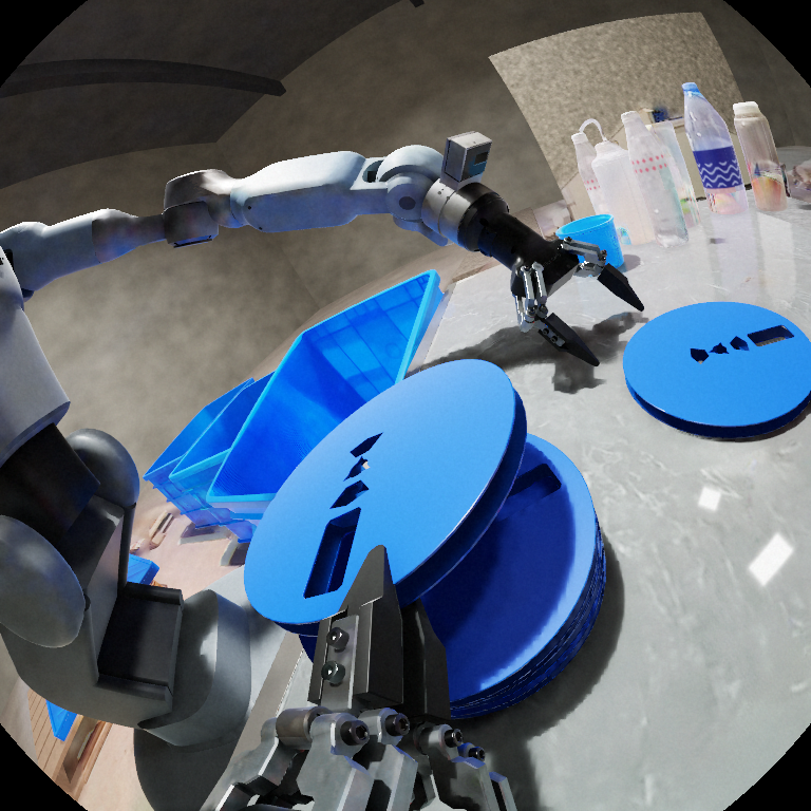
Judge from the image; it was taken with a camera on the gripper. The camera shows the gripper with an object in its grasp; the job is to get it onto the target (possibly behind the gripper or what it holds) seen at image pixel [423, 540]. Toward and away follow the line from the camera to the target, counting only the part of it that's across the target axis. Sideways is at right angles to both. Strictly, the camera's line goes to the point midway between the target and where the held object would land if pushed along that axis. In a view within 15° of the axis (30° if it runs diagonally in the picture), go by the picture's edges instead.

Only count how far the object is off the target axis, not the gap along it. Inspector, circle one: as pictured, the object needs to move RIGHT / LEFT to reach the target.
Right

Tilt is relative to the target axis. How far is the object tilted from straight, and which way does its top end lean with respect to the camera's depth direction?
7 degrees, top end away from the camera

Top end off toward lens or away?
away

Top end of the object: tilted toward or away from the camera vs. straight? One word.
away

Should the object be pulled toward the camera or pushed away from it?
pulled

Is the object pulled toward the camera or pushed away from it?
pushed

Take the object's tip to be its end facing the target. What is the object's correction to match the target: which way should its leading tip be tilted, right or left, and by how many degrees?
Left, 5 degrees

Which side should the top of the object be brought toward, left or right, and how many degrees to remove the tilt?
Right, 5°
